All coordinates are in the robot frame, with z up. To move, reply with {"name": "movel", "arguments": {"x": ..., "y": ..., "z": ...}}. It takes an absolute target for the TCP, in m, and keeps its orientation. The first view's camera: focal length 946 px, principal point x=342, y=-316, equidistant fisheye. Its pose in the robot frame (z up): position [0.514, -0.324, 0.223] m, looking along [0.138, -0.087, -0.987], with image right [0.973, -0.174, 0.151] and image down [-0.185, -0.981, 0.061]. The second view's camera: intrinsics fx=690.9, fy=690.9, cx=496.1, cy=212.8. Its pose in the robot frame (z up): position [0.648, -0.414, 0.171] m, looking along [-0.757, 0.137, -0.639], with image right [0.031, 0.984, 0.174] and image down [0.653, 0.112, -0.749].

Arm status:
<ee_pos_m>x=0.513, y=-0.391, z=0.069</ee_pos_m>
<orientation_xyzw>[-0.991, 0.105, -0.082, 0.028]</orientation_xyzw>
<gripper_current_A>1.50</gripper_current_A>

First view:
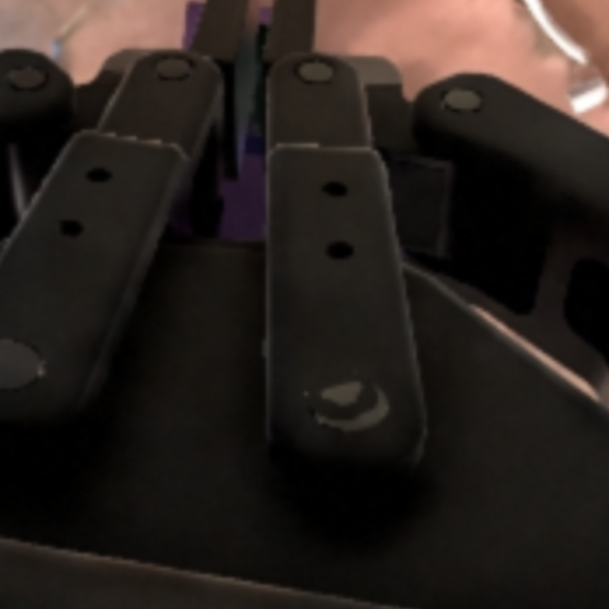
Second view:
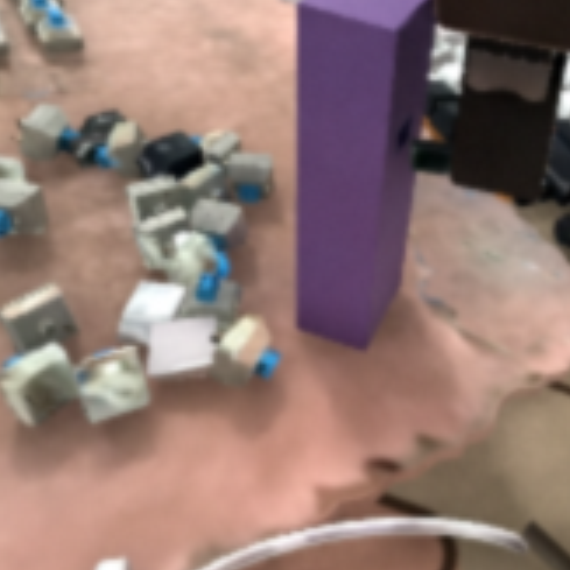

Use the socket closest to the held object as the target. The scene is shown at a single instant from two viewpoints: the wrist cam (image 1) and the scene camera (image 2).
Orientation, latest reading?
[-0.991, 0.105, -0.082, 0.028]
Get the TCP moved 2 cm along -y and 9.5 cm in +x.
{"name": "movel", "arguments": {"x": 0.608, "y": -0.411, "z": 0.069}}
